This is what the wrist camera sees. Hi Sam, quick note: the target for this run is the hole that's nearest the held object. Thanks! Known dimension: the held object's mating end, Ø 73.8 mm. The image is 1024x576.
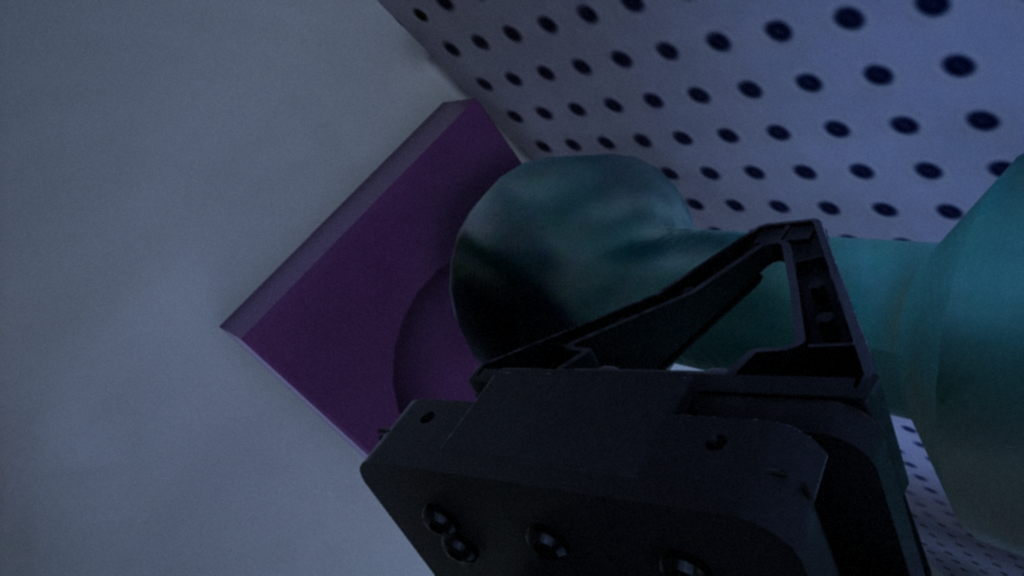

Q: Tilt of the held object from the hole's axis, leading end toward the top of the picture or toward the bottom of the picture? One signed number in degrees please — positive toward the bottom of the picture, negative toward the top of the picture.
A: +1.2

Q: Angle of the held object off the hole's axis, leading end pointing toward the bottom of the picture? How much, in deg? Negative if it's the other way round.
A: +1.2

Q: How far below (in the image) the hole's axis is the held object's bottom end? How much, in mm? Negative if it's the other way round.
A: -30.5

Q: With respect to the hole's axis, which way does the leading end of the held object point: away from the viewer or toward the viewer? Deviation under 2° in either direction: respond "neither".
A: neither

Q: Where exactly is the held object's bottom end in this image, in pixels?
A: [530, 273]

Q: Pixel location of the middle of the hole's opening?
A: [493, 357]

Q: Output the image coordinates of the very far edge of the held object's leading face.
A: [598, 294]

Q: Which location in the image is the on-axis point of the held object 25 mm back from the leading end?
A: [581, 281]

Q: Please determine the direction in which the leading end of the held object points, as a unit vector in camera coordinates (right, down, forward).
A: [-0.60, -0.11, 0.79]

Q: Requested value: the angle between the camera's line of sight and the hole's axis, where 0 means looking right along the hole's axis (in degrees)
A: 37.1

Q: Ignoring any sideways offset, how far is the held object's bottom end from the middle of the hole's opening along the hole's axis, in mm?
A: 12.1 mm

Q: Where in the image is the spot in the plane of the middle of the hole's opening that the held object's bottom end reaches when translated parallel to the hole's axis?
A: [509, 269]
